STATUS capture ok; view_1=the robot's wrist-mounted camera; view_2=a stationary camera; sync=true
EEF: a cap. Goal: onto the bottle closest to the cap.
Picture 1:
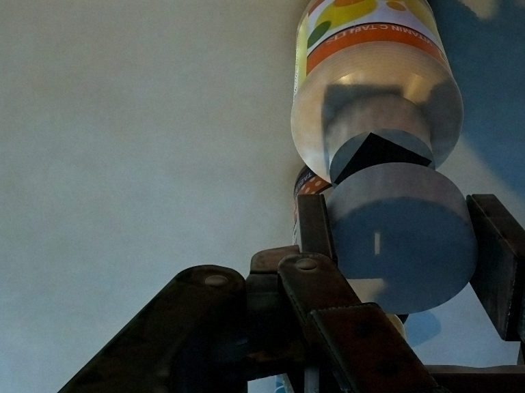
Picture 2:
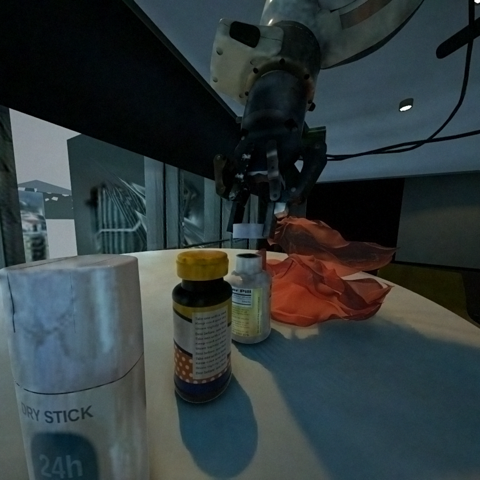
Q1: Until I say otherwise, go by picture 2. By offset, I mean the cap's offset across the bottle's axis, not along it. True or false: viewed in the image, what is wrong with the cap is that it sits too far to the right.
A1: True

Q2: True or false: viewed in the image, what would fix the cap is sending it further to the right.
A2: False

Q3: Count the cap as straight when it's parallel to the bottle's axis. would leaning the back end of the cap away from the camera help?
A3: no

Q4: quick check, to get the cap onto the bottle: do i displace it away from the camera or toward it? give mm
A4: away from the camera, 2.1 mm

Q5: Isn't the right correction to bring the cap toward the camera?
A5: No
